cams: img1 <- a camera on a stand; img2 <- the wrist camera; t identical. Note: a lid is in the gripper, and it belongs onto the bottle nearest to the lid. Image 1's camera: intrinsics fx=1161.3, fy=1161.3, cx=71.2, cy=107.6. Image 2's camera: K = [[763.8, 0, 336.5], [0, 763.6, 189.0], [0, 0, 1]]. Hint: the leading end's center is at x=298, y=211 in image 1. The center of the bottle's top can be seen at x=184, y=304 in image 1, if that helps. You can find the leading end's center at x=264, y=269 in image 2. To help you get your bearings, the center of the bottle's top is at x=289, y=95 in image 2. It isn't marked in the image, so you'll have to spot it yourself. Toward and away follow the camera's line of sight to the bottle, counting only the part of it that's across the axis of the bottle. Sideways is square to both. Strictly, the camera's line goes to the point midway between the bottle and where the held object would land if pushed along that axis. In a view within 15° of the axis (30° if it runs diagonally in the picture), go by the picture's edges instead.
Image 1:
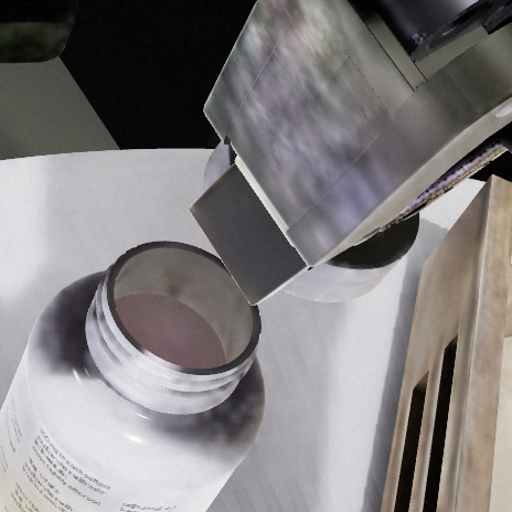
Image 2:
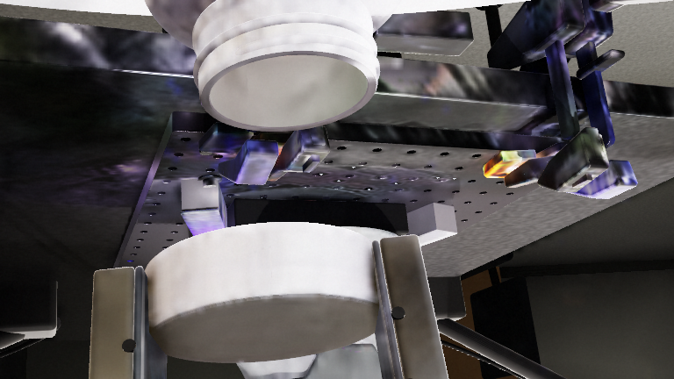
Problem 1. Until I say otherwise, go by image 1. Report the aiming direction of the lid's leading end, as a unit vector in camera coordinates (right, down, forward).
[-0.32, 0.62, 0.72]
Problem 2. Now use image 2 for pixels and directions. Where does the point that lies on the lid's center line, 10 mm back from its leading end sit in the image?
x=269, y=326
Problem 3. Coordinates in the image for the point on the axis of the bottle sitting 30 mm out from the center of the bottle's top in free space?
x=304, y=241
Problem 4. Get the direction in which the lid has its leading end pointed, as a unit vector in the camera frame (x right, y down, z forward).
[-0.12, -0.89, 0.43]
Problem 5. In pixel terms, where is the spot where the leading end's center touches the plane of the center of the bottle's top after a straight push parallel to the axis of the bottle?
x=248, y=79
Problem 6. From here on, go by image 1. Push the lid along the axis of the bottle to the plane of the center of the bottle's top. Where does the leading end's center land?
x=233, y=319
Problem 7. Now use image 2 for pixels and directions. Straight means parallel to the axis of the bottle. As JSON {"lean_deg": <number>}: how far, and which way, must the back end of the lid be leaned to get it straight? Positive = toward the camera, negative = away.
{"lean_deg": -6}
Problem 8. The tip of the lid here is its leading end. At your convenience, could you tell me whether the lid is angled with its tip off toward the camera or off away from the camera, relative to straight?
Away
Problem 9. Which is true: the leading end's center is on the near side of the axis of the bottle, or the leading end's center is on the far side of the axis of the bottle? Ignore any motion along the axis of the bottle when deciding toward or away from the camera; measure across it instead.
Near side
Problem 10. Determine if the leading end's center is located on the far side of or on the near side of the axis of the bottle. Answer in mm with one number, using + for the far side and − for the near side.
-8.1
